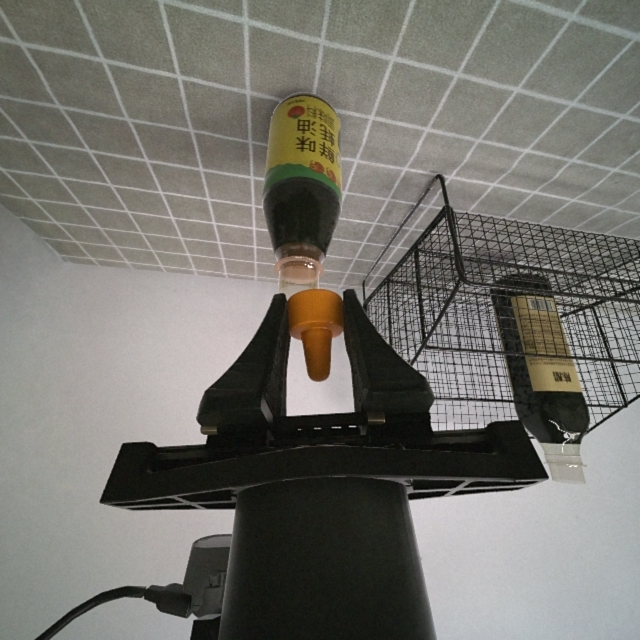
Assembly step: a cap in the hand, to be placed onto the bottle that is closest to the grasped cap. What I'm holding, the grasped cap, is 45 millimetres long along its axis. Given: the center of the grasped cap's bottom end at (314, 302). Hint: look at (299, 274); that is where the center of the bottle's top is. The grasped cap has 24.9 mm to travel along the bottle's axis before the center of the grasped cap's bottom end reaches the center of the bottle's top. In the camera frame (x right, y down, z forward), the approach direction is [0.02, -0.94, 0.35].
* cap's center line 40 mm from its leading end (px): (318, 372)
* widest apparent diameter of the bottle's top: 41 px
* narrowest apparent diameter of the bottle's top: 20 px
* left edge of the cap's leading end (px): (286, 303)
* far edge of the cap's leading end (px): (313, 314)
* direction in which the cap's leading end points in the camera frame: [-0.06, -0.91, 0.41]
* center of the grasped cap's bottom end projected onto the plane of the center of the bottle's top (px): (315, 264)
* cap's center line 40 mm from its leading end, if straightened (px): (312, 373)
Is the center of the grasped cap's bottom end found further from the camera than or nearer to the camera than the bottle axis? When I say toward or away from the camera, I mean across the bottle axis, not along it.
nearer
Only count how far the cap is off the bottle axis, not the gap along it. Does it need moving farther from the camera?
Yes.
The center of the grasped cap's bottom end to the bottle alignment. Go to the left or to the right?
left
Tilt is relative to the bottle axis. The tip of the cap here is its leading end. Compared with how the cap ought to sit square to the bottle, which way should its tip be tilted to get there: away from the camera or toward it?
Toward it
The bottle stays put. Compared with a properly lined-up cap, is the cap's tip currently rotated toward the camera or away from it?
The tip is rotated 4° away from the camera.
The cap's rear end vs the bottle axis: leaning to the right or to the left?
right
